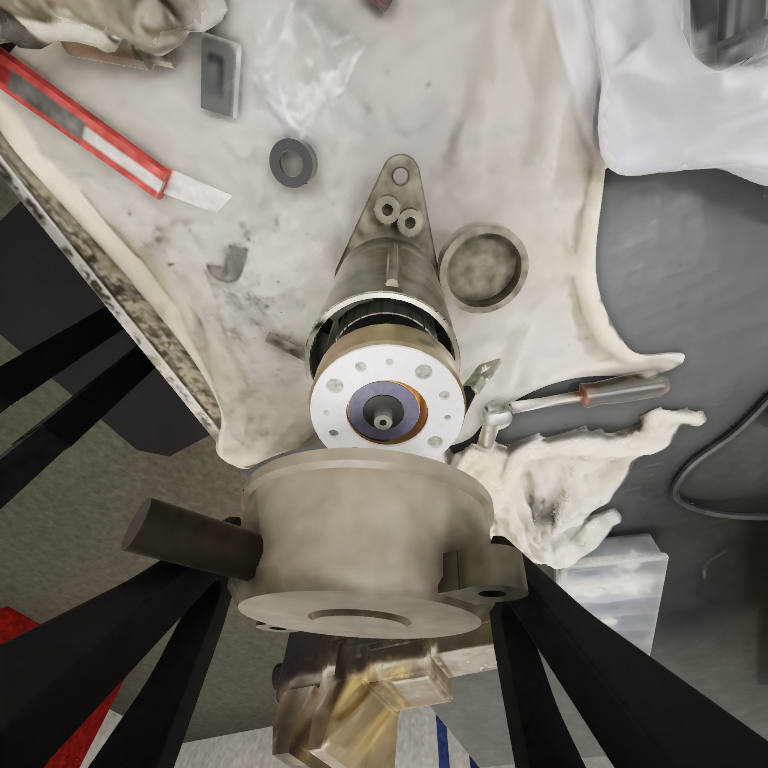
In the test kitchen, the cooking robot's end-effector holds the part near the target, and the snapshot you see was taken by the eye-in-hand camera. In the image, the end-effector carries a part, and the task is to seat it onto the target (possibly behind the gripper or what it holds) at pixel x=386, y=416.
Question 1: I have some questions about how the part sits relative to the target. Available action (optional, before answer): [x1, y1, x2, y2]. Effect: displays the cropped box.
[220, 210, 660, 650]
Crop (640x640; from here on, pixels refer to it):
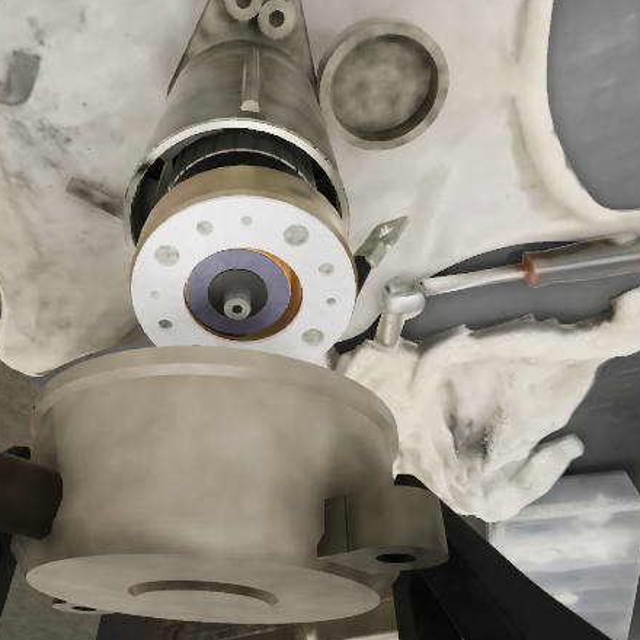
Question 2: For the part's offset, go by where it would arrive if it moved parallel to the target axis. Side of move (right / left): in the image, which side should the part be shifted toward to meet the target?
Right
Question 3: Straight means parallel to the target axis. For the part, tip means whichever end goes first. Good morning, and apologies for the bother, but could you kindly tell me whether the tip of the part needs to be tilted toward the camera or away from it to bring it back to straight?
Away
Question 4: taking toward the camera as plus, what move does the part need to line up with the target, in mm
+10 mm
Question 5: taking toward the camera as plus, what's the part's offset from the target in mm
-10 mm
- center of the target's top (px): (242, 300)
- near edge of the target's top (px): (250, 198)
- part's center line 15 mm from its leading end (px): (209, 519)
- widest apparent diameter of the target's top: 226 px
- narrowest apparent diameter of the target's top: 182 px
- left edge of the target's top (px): (130, 292)
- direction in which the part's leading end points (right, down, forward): [0.05, -0.77, 0.64]
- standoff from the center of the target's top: 0.031 m
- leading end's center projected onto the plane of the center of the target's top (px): (224, 333)
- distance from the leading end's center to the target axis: 0.011 m
